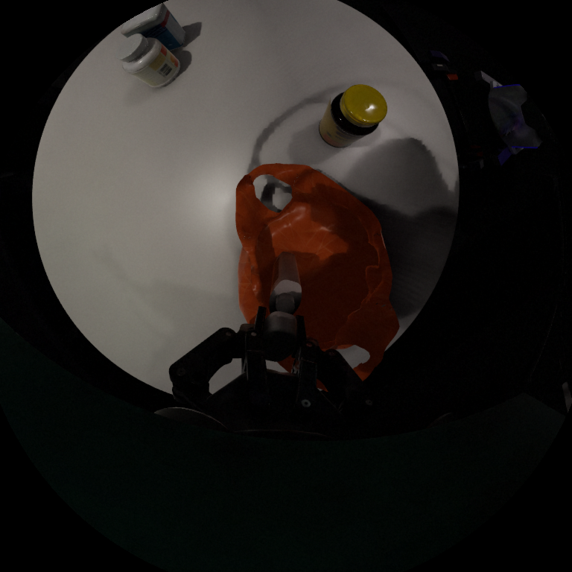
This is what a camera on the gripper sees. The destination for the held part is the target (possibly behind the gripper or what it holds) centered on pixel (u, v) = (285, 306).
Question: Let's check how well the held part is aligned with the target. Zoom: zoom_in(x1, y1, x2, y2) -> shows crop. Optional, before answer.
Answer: zoom_in(230, 280, 330, 380)
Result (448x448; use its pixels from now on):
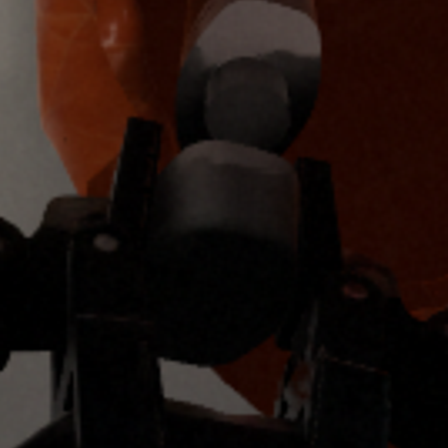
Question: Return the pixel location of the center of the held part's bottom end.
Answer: (215, 220)
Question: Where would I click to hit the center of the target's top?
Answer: (247, 120)
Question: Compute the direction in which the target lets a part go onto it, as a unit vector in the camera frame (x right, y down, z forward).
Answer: [-0.01, -0.44, 0.90]
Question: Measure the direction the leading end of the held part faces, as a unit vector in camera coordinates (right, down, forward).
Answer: [0.05, -0.62, 0.79]
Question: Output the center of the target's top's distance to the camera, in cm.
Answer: 20.3 cm
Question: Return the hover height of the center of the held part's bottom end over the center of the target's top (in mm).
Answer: 21.0 mm
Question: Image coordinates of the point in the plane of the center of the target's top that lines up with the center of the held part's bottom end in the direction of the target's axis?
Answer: (217, 162)
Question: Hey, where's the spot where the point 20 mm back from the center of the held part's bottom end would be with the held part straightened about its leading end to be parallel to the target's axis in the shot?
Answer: (214, 286)
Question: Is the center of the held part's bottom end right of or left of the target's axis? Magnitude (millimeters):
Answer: left, 6.5 mm
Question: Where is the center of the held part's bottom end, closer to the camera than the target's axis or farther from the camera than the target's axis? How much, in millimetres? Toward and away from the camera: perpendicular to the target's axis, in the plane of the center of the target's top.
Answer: farther, 10.8 mm
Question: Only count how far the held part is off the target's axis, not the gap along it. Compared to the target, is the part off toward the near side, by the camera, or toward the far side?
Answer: Toward the far side, 10.8 mm.
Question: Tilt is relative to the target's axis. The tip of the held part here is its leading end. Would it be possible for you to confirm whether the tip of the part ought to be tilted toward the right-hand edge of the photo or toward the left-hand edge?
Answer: It ought to be tilted toward the left-hand edge.
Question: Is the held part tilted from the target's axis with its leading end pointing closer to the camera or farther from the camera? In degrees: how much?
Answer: closer, 12°
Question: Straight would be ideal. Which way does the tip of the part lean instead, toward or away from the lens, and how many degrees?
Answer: Toward the lens, 12°
